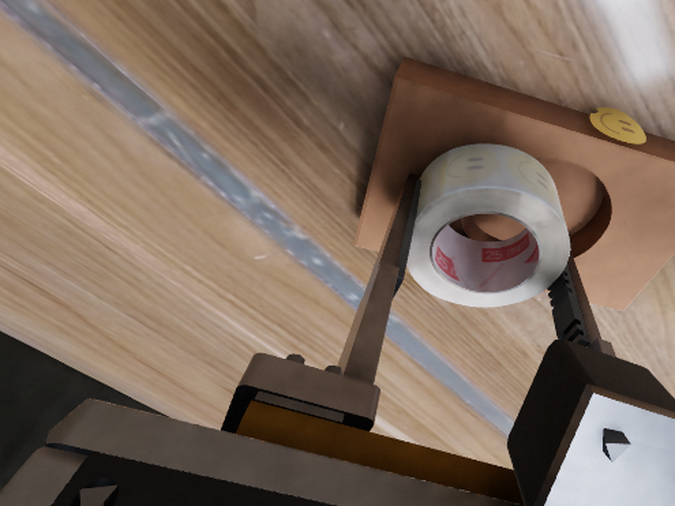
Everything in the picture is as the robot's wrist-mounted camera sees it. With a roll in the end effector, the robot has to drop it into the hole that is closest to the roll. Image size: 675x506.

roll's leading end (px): (484, 203)
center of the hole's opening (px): (535, 217)
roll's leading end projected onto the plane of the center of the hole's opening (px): (484, 200)
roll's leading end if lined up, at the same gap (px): (535, 220)

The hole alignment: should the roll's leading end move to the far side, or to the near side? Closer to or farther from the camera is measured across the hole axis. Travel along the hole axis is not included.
far side

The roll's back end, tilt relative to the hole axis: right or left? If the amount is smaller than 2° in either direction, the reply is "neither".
neither

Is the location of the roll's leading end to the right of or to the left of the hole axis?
left
